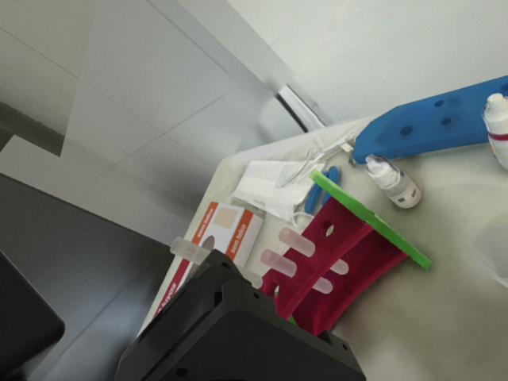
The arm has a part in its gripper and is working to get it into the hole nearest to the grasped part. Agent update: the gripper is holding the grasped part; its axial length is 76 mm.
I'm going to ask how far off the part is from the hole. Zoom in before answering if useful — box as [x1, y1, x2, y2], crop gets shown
[230, 250, 330, 350]
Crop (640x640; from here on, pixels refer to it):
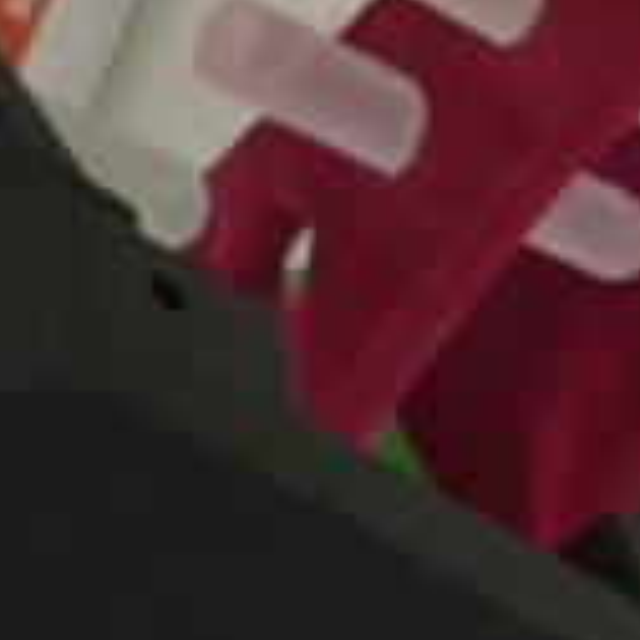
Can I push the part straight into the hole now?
Not yet. Move the part 3 mm to the near side. Then slide it straight in.
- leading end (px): (195, 217)
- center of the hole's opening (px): (269, 250)
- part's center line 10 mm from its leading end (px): (134, 188)
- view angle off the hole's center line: 47°
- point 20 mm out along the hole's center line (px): (149, 197)
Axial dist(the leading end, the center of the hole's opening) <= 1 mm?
no
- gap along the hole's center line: 10 mm
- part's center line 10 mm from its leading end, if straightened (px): (134, 190)
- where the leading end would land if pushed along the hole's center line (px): (253, 242)
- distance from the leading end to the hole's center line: 3 mm
